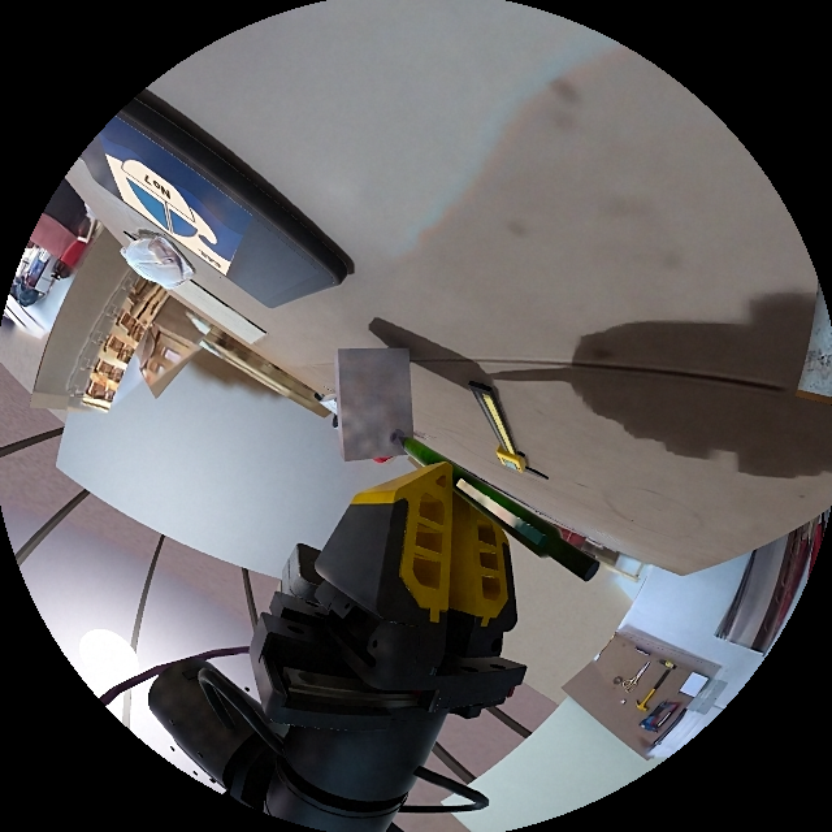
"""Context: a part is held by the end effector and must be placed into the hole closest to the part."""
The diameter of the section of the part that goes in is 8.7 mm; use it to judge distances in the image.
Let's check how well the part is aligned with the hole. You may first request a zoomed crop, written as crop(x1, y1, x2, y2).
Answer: crop(340, 360, 470, 490)
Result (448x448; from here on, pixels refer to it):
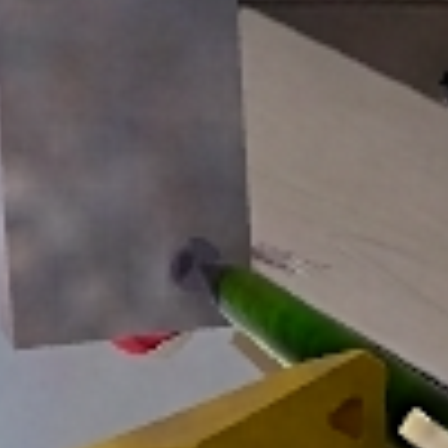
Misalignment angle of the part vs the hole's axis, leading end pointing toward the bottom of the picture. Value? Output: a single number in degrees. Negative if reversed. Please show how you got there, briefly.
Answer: Leading end at x=203, y=266
50 mm back along its center line: x=311, y=344
If it were straight, that would be at x=310, y=300
The difference has a component of 41.5 px toward the bottom of the picture
At about 6.97 px/mm, that's 41.5 / 6.97 = 6.0 mm
Its tail end leans asin(6.0 / 50) = 7° that way, so its leading end points toward the top of the picture
Answer: -7
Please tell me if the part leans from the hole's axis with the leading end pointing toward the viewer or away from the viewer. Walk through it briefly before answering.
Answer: If it were straight, the part would be seen about 19° from end-on
It's seen about 22° from end-on
Its tail end leans 22 - 19 = 3° away from the viewer, so its leading end points toward the viewer
Answer: toward
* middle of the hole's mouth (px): x=195, y=265
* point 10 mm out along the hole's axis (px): x=211, y=270
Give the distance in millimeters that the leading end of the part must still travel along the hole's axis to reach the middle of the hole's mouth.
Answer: Unclear at this size: about 0 to 18 mm. A closer look would help.
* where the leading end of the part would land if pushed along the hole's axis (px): x=195, y=263
